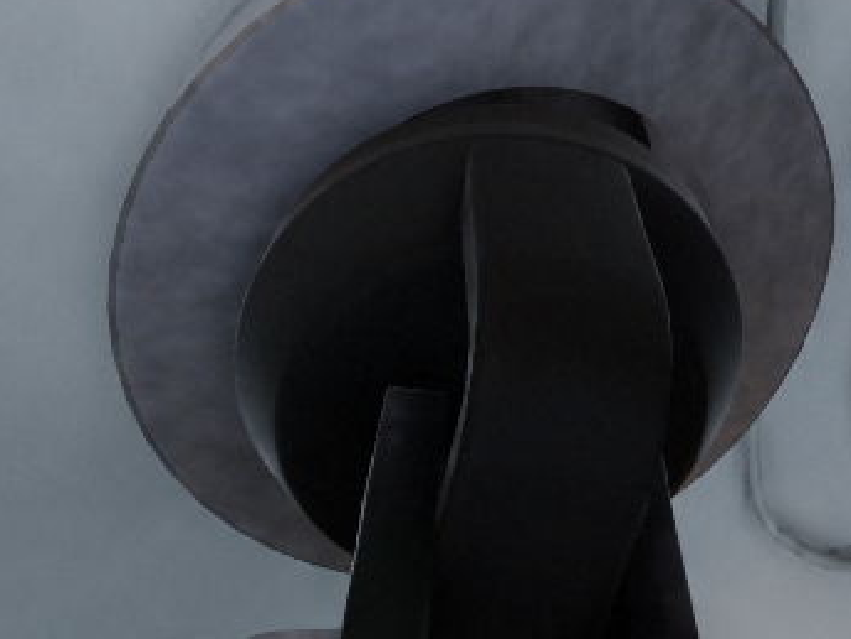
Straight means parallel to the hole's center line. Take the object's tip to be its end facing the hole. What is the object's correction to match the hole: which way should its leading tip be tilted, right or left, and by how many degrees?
Left, 9 degrees
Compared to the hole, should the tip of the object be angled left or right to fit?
Left.
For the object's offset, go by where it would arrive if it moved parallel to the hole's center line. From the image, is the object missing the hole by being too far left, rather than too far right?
Yes
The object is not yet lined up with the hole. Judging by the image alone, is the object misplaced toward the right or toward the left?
Toward the left
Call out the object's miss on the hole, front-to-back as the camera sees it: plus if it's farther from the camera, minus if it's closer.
-2.1 mm
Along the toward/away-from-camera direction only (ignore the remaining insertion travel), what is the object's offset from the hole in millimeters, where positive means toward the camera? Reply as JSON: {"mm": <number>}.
{"mm": 2.1}
